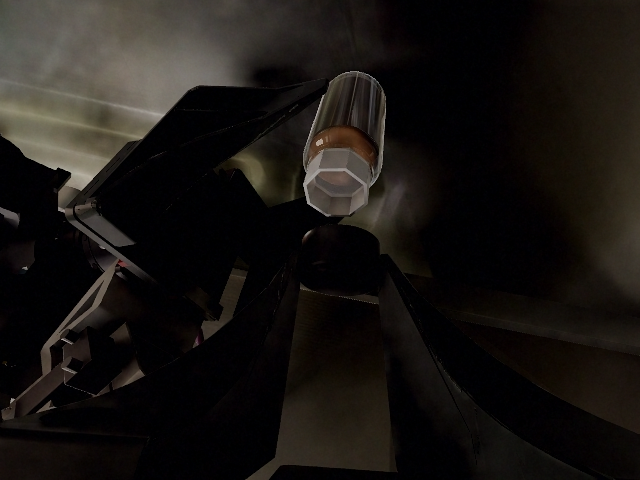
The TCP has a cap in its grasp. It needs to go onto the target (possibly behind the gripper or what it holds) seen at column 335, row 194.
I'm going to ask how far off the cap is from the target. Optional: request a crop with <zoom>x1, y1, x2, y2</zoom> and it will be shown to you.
<zoom>220, 140, 400, 320</zoom>
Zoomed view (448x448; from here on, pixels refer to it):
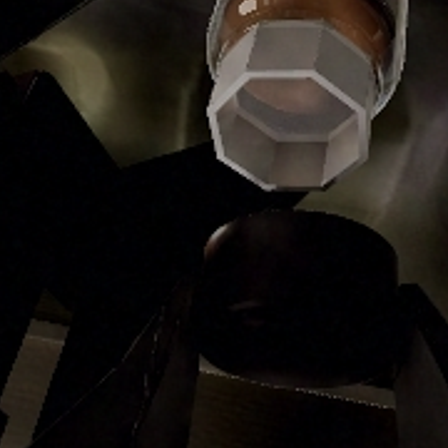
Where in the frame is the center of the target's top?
(288, 136)
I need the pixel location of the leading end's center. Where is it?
(300, 262)
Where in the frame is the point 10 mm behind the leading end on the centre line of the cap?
(297, 309)
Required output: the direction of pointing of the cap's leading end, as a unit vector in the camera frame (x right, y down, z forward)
[0.10, -0.86, 0.51]
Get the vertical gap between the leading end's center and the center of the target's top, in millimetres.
15.7
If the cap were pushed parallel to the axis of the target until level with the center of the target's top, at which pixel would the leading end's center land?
(310, 202)
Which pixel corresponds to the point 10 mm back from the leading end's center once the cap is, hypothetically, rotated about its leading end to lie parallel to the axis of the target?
(293, 304)
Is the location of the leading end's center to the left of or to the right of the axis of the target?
Right
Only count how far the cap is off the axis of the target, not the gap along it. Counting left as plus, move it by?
6.5 mm
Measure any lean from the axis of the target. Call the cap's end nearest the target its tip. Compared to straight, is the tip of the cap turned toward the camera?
Yes
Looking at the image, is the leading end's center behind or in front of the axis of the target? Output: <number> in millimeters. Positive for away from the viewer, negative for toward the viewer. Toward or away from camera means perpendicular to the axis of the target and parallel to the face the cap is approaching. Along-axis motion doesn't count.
16.6
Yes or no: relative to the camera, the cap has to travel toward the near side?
Yes
